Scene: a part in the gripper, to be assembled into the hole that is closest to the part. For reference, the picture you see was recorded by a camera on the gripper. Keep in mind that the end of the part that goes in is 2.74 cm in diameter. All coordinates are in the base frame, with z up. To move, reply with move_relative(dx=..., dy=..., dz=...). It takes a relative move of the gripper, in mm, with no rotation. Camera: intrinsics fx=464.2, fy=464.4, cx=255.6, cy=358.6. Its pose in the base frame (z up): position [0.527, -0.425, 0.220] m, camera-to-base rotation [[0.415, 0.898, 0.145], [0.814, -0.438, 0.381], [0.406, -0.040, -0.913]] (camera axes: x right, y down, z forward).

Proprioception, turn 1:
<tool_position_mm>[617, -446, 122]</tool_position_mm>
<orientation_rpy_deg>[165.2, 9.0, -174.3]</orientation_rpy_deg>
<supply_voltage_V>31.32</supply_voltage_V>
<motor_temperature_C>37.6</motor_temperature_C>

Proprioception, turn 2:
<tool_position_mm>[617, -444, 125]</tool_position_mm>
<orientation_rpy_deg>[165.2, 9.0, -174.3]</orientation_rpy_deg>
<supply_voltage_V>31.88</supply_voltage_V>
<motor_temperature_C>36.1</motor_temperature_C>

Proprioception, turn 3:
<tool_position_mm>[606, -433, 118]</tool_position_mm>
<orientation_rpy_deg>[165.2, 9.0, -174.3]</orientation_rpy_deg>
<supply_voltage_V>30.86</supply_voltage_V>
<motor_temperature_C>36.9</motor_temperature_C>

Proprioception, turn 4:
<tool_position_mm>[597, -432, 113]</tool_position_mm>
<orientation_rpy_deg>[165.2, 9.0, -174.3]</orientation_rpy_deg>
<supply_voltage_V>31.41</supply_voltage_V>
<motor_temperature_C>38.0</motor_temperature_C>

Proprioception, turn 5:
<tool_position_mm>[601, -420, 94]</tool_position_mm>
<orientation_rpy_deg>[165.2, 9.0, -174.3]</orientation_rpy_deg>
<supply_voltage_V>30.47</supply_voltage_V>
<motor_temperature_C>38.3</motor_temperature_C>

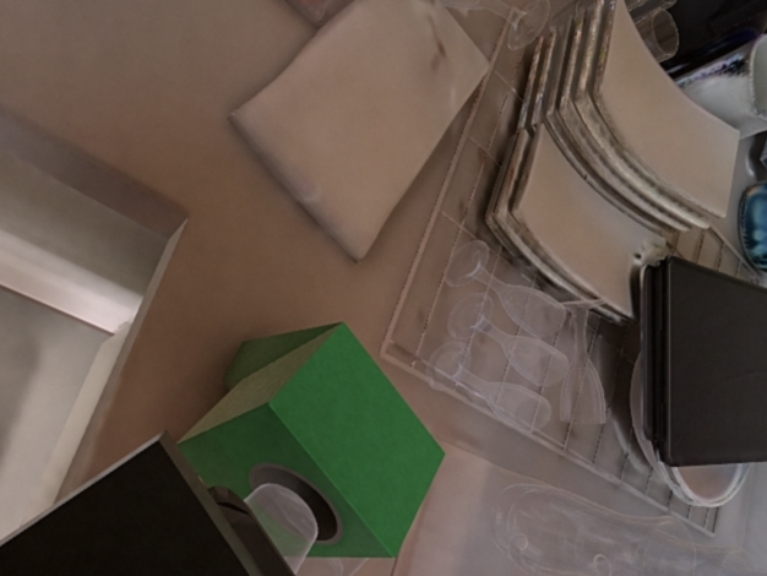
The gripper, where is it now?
[601, -420, 94]
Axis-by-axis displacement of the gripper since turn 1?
[-16, 26, -28]
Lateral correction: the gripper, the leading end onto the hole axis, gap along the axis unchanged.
move_relative(dx=-2, dy=1, dz=3)
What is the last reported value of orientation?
[165.2, 9.0, -174.3]
